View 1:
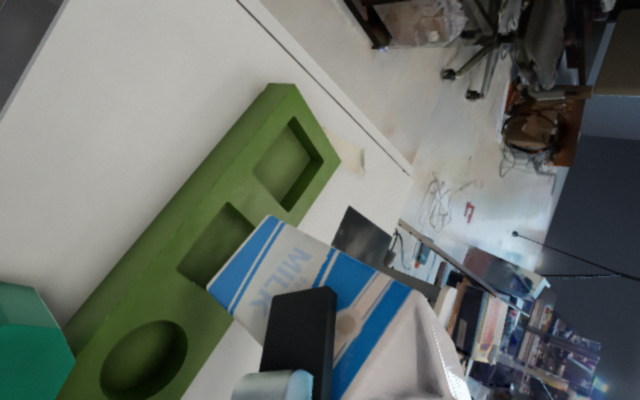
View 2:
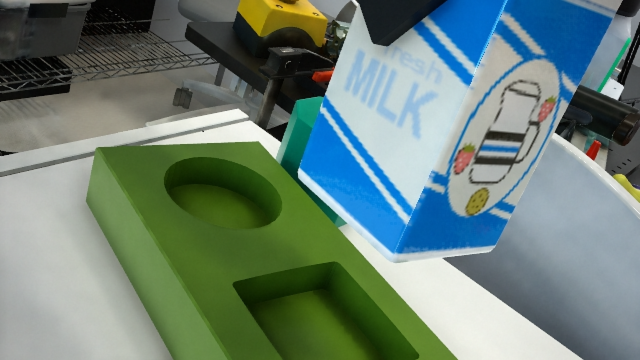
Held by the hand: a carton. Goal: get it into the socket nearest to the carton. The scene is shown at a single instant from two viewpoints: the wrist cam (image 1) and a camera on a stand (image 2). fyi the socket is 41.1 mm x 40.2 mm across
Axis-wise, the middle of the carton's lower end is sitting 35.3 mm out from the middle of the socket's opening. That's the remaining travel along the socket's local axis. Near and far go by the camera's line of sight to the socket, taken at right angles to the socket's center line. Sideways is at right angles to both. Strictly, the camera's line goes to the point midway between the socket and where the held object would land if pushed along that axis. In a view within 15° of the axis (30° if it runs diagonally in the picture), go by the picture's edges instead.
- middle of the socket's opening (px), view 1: [226, 253]
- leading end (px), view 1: [262, 271]
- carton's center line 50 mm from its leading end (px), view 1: [338, 327]
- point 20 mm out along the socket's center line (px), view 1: [250, 266]
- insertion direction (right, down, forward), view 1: [-0.73, -0.22, 0.65]
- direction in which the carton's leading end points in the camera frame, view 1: [-0.64, -0.25, 0.72]
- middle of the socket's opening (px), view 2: [325, 319]
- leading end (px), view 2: [392, 216]
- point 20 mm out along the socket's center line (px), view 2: [351, 265]
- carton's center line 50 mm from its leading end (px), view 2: [473, 29]
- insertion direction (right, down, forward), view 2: [-0.33, 0.81, 0.48]
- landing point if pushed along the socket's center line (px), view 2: [344, 314]
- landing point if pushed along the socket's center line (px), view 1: [218, 247]
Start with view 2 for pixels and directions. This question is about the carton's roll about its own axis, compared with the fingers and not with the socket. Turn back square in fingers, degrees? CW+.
-2°
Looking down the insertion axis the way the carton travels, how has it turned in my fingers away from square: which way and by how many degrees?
Clockwise, 2 degrees
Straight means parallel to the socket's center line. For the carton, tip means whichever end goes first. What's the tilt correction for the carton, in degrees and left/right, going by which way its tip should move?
2° left
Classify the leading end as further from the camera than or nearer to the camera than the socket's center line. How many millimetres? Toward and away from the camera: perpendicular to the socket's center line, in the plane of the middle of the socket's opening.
further, 6 mm
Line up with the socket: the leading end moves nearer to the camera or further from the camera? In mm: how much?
nearer, 6 mm
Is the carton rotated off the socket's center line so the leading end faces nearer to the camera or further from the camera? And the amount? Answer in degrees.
nearer, 7 degrees
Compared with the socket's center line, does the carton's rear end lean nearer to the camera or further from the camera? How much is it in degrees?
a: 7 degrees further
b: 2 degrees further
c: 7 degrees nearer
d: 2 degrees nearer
a
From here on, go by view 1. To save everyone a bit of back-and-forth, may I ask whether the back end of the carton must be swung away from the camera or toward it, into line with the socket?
Away
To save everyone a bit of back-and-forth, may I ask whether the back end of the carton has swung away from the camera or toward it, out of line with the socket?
Toward
